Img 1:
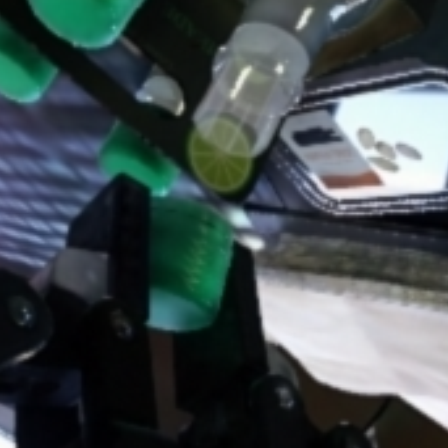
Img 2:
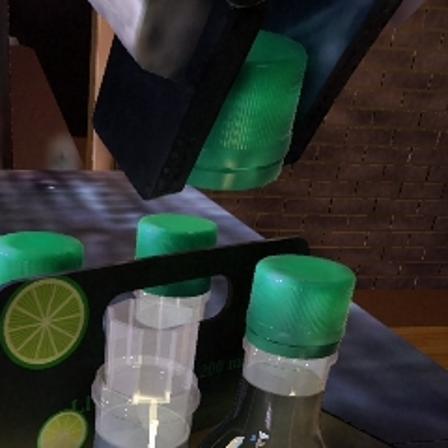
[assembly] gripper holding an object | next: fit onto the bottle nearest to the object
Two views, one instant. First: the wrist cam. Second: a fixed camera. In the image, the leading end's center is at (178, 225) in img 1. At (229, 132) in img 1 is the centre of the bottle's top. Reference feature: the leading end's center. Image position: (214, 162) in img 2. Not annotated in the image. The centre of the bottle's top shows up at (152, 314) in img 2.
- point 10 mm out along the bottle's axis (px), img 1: (213, 163)
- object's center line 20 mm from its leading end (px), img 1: (156, 306)
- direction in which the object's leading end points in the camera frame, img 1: [0.20, -0.78, 0.59]
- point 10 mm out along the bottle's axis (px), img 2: (156, 271)
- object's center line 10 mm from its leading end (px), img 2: (222, 107)
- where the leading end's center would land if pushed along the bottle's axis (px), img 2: (194, 323)
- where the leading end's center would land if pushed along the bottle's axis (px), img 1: (236, 113)

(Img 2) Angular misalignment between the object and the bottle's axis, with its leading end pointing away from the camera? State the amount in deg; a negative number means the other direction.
13

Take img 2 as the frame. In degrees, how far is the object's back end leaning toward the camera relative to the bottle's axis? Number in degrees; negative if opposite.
13

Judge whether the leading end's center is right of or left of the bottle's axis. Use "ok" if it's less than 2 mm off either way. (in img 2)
right

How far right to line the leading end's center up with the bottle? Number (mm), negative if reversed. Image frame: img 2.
-9.3

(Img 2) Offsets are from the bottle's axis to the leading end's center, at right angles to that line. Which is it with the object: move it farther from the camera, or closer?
Move it farther from the camera, 3.3 mm.

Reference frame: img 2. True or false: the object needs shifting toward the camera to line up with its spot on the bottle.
False

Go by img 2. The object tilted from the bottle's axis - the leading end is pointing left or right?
left

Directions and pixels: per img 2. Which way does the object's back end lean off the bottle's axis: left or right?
right

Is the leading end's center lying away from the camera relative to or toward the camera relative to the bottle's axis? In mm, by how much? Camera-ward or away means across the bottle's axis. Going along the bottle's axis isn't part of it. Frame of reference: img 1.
toward, 9.9 mm
